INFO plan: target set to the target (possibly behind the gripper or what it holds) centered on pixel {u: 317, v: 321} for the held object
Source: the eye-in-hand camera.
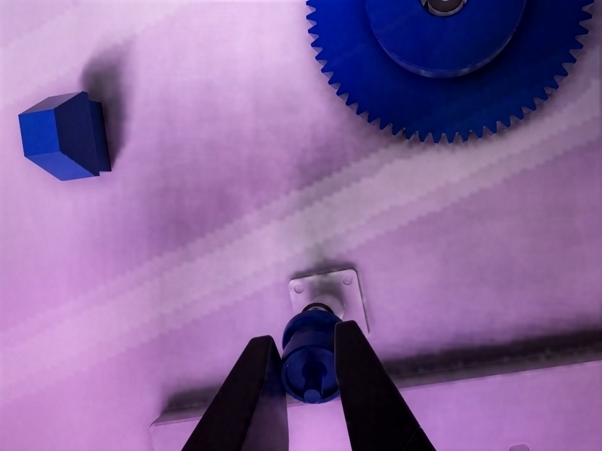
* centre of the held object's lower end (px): (316,338)
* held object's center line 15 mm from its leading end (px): (313,375)
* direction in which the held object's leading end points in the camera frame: [0.06, -0.34, 0.94]
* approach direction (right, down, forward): [0.20, -0.07, 0.98]
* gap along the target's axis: 8.1 mm
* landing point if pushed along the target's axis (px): (322,330)
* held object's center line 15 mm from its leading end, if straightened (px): (303,356)
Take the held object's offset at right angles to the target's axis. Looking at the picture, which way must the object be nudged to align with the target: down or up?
Up
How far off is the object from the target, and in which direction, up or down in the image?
2.0 mm down
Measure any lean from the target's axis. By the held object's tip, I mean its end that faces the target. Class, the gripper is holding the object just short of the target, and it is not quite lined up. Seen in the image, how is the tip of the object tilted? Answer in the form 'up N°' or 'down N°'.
up 15.4°
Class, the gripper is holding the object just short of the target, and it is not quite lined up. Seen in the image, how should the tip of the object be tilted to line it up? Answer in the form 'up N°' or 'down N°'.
down 15.4°
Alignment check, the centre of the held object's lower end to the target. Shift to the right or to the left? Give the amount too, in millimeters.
1.3 mm left
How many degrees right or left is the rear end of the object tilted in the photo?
7.8° right.
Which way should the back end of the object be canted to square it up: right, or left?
It should be canted left.
